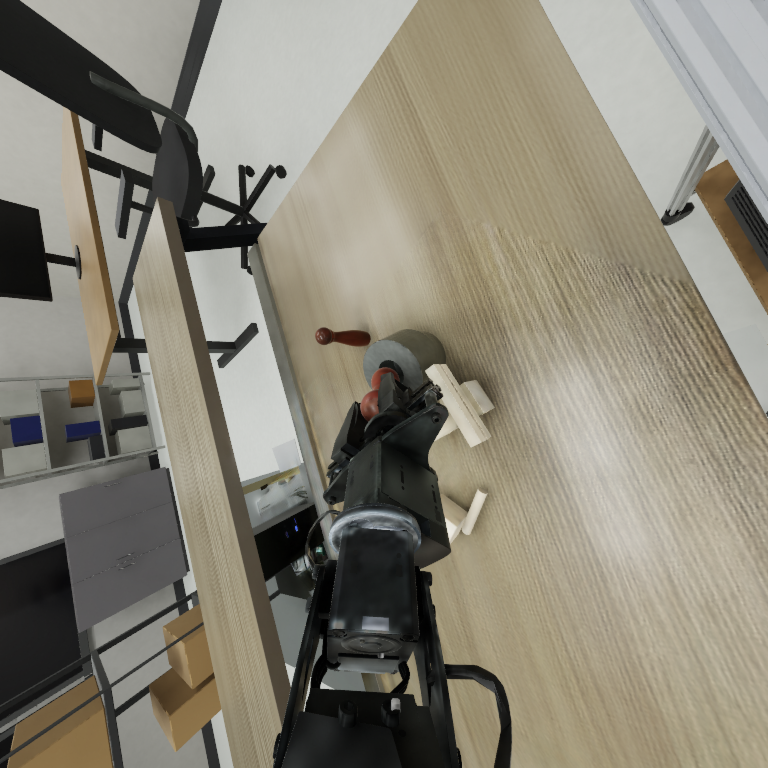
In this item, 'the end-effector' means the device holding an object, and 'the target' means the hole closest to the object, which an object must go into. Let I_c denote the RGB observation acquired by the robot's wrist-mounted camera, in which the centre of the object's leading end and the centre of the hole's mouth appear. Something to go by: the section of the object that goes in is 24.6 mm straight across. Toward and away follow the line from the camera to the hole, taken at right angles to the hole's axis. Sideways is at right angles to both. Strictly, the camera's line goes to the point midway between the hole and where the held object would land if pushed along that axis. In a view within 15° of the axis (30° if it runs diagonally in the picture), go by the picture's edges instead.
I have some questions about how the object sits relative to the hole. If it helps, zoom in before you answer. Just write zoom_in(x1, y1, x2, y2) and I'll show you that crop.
zoom_in(300, 340, 430, 470)
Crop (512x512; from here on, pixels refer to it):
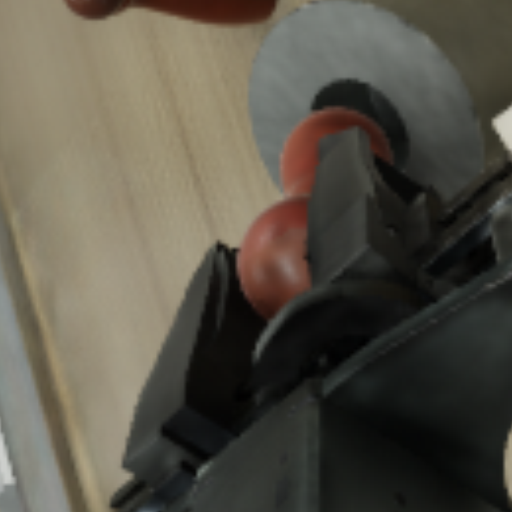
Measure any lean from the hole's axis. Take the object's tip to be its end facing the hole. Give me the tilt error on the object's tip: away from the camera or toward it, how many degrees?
Away from the camera, 20.5°
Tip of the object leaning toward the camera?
No
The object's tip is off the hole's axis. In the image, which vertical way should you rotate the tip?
Down
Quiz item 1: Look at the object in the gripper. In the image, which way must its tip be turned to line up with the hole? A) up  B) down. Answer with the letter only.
B
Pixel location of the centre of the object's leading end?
x=339, y=152
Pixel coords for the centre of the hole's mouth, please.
x=357, y=135
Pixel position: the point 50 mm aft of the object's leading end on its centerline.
x=310, y=272
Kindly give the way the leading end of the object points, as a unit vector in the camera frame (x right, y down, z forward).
[0.12, -0.46, 0.88]
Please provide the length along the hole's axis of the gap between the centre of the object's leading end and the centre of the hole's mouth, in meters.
0.007 m
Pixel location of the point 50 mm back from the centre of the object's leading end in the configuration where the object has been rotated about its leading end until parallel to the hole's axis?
x=197, y=251
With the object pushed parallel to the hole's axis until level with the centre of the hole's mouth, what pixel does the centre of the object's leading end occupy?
x=356, y=140
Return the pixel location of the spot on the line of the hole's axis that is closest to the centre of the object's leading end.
x=341, y=146
